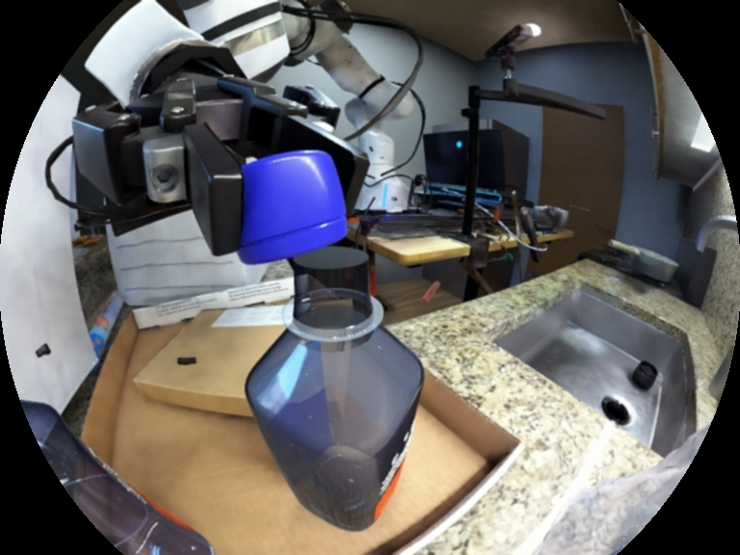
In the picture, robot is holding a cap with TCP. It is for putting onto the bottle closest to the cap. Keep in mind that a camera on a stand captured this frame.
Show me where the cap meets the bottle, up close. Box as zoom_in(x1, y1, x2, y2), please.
zoom_in(140, 110, 410, 380)
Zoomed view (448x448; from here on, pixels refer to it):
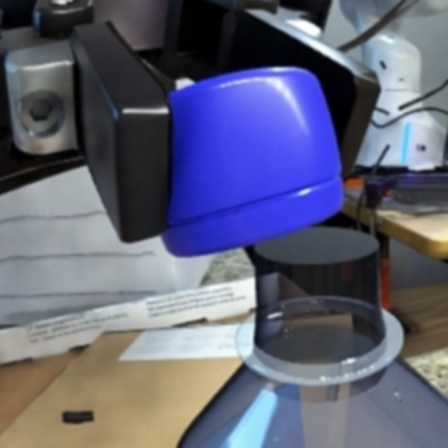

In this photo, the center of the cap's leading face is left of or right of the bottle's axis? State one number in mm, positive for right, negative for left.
-10

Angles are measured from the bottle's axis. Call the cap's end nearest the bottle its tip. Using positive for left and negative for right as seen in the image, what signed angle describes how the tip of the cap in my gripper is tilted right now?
-11.7°

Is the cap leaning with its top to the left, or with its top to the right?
Top to the left

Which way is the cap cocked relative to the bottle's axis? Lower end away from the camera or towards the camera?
towards

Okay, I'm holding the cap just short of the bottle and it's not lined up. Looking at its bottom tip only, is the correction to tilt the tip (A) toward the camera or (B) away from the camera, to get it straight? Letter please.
B

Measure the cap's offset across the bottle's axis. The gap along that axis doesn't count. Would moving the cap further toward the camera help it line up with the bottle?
No

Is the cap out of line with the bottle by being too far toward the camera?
Yes

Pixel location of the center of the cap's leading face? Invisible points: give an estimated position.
(255,227)

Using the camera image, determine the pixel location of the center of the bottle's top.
(316,242)

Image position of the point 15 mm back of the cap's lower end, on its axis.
(233,134)

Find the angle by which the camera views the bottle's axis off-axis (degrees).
73.0°

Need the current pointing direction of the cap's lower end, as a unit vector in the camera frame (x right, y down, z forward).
[0.19, 0.93, 0.33]

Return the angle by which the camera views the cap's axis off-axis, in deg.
81.6°

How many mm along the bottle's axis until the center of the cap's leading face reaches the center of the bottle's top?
5 mm

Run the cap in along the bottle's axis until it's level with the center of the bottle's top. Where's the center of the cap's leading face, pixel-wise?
(257,259)
